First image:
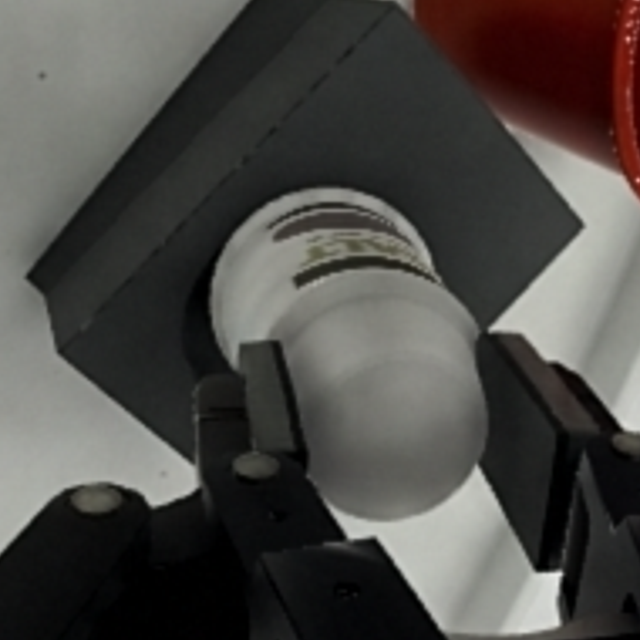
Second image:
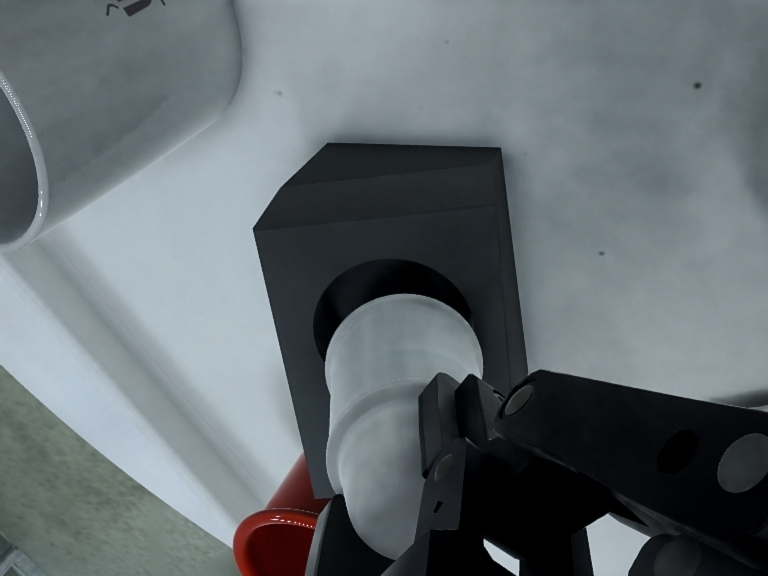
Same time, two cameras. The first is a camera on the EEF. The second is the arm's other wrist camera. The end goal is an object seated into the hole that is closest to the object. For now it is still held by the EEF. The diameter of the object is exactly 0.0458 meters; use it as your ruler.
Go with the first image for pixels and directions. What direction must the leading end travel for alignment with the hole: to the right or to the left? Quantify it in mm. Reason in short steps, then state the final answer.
Leading end at (323, 298), hole at (294, 326)
Gap along the axis ≈ 5.7 mm
Pushed straight in, it lands at (315, 290)
Its miss has a component of 19.1 px to the right
Scale that way ≈ 4.63 px/mm
Offset = 19.1 / 4.63 = 4.1 mm
So: 4.1 mm left

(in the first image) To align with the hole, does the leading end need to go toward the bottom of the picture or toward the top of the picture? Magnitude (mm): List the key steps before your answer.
Leading end at (323, 298), hole at (294, 326)
Gap along the axis ≈ 5.7 mm
Pushed straight in, it lands at (315, 290)
Its miss has a component of 35.9 px toward the top of the picture
Scale that way ≈ 4.59 px/mm
Offset = 35.9 / 4.59 = 7.8 mm
So: 7.8 mm down

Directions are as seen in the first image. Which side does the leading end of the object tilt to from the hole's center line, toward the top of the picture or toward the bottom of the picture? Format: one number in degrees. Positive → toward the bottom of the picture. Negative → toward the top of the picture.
1

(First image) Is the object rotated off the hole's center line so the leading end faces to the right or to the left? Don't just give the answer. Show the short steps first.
Leading end at (323, 298)
50 mm back along its center line: (372, 393)
If it were straight, that would be at (416, 394)
The difference has a component of 43.1 px to the left
At about 5.83 px/mm, that's 43.1 / 5.83 = 7.4 mm
Its tail end leans asin(7.4 / 50) = 9° that way, so its leading end points to the right
So: Right
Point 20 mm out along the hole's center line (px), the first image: (323, 361)
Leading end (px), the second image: (403, 366)
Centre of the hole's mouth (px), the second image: (392, 332)
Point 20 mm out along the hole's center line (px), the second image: (387, 368)
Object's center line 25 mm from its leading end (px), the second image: (407, 408)
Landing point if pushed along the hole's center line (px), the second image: (405, 356)

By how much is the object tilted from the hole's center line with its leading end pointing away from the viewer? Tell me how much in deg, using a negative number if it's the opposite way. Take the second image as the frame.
7
